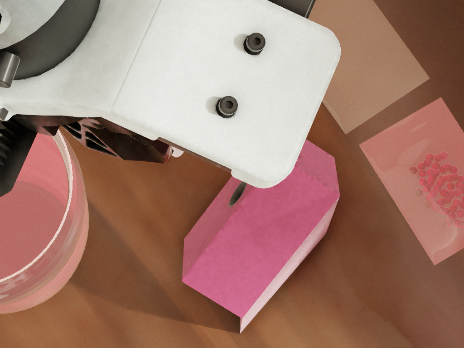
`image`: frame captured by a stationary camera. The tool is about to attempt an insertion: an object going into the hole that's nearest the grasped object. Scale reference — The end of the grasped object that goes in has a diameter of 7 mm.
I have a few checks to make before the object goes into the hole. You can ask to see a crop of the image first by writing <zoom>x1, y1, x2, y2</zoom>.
<zoom>130, 130, 250, 250</zoom>
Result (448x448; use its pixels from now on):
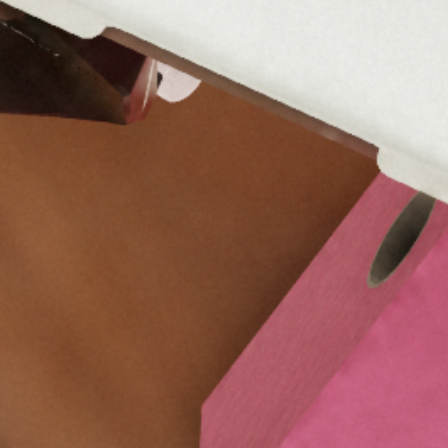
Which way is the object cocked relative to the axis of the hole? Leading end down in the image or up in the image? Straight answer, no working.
Down
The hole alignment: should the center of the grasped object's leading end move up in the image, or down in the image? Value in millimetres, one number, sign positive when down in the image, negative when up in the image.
+1.8
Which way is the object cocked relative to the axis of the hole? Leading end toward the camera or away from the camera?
Away
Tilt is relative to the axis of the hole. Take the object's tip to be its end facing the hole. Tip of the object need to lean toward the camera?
Yes
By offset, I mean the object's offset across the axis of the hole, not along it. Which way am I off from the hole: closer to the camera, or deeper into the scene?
Deeper into the scene.
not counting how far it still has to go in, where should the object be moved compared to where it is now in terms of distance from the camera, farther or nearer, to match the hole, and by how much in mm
nearer, 4.7 mm
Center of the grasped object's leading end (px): (189, 77)
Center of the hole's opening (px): (402, 235)
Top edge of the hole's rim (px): (433, 186)
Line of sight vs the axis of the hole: 76 deg
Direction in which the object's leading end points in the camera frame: [0.71, 0.51, 0.48]
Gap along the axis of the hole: 25.1 mm
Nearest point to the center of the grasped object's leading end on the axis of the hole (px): (187, 98)
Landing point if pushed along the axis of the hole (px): (402, 213)
